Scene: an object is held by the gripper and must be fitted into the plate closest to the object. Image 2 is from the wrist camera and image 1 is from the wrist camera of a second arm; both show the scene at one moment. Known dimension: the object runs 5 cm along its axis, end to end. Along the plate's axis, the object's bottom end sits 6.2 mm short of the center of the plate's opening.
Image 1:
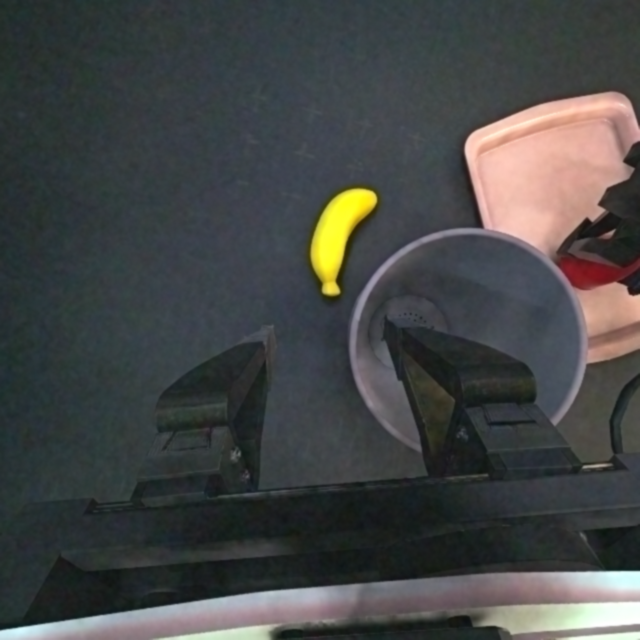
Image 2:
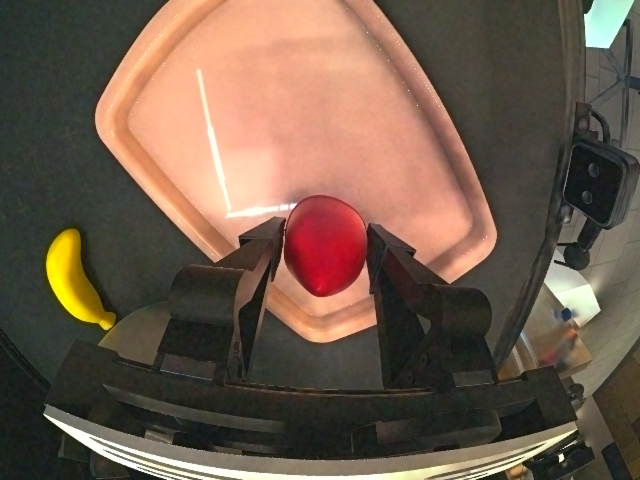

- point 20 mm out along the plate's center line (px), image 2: [305, 188]
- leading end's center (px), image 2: [323, 234]
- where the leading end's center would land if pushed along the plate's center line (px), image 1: [575, 266]
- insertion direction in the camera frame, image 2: [0.00, -0.52, 0.85]
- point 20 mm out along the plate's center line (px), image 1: [602, 222]
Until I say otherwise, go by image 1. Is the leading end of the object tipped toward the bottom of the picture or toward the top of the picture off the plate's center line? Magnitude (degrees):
down, 5°
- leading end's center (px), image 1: [581, 265]
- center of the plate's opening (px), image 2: [307, 173]
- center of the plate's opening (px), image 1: [579, 230]
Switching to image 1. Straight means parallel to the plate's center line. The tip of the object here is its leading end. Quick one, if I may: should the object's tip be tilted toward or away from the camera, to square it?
Away
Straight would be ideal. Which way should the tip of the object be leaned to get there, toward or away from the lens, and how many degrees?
Away from the lens, 4°
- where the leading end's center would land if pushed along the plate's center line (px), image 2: [323, 228]
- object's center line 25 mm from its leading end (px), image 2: [325, 257]
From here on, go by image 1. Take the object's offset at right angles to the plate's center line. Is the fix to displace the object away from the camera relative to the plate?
Yes
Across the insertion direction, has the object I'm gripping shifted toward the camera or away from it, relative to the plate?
It has shifted toward the camera.
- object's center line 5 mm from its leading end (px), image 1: [587, 263]
